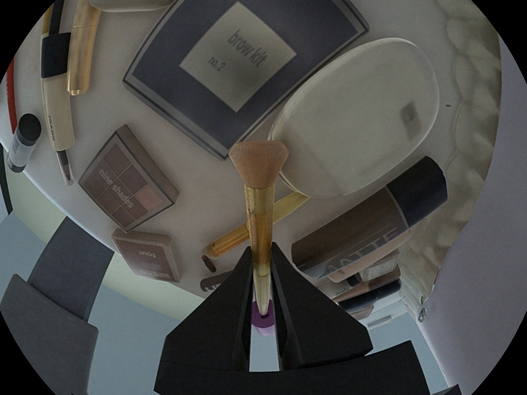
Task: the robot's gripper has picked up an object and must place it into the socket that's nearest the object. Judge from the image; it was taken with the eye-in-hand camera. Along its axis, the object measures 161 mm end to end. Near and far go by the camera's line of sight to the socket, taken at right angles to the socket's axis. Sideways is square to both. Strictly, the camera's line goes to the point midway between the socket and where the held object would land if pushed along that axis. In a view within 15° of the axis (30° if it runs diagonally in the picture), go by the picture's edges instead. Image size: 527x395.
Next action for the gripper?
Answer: Swing the object's back end 6° left, pivoting on its leading end. Then guide it straight in.

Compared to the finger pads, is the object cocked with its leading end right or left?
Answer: right

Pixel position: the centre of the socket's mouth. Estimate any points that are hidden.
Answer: (263, 312)

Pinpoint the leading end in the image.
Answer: (263, 312)

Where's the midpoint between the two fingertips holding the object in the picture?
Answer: (261, 251)

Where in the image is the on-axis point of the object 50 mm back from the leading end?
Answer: (261, 289)

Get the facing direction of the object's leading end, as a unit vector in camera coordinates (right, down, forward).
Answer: [0.03, 0.80, 0.59]

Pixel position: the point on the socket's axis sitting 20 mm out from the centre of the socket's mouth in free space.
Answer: (260, 306)

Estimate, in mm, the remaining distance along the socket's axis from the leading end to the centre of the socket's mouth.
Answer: Can't tell exactly at this size: about 0 to 13 mm. A closer look would settle it.

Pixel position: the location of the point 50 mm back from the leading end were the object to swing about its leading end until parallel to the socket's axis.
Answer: (254, 292)

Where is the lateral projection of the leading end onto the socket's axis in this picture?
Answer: (263, 312)

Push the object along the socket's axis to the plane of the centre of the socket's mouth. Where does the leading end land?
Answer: (263, 312)
